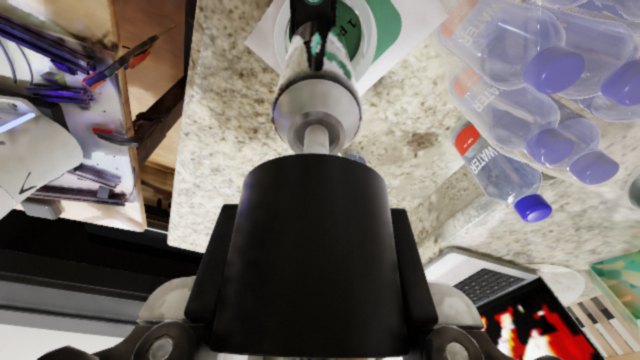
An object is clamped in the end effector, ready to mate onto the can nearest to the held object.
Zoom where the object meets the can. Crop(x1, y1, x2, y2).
crop(140, 60, 420, 340)
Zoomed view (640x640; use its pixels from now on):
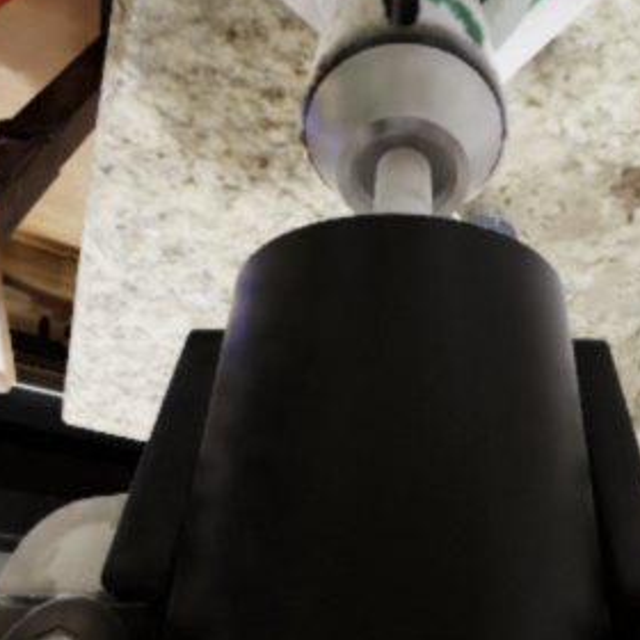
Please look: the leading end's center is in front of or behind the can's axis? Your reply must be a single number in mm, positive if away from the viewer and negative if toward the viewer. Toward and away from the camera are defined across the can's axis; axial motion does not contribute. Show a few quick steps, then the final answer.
Leading end at (400, 310), can at (403, 216)
Gap along the axis ≈ 31.1 mm
Pushed straight on, it lands at (402, 197)
Its miss has a component of 18.2 px toward the viewer
Scale that way ≈ 4.04 px/mm
Offset = 18.2 / 4.04 = 4.5 mm
Answer: -4.5
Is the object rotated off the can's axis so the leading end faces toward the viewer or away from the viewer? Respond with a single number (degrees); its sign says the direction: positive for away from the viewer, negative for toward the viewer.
-16
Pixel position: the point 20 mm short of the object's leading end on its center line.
(396, 434)
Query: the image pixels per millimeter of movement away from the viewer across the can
3.9
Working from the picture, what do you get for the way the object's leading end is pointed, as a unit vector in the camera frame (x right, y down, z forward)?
[0.02, -0.85, 0.53]
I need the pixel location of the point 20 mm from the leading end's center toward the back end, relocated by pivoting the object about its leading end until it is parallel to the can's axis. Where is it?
(398, 417)
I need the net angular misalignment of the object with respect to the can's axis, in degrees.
16°
